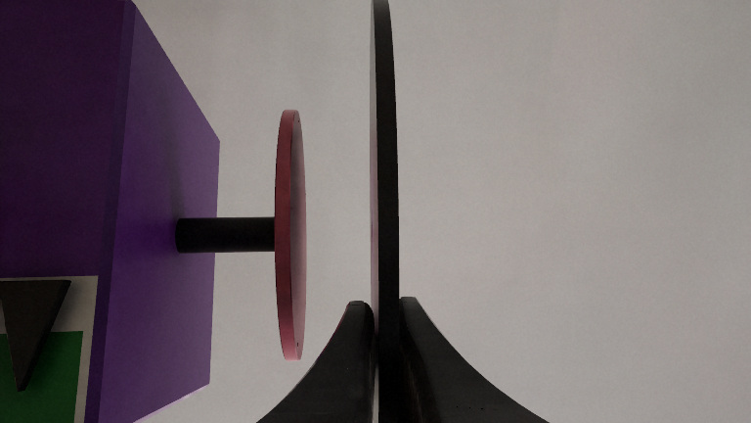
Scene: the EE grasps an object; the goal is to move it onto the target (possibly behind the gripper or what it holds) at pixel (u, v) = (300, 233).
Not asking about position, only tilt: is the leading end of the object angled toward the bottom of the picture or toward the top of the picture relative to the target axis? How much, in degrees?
0°
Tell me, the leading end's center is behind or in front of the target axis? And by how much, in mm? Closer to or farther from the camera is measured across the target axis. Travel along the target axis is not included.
Can't tell exactly from this view: somewhere between 10 mm in front and 13 mm behind. A closer look or another angle would help.
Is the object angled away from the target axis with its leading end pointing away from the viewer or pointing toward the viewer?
Away
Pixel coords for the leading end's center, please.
(372, 230)
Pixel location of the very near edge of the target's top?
(289, 234)
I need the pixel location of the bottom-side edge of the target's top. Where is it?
(301, 357)
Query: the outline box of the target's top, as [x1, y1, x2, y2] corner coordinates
[289, 110, 306, 361]
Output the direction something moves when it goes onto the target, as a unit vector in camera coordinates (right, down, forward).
[-1.00, 0.01, -0.10]
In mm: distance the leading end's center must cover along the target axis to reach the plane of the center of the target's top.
25 mm
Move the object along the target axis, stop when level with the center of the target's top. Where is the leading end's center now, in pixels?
(300, 231)
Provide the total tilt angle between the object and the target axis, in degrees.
4
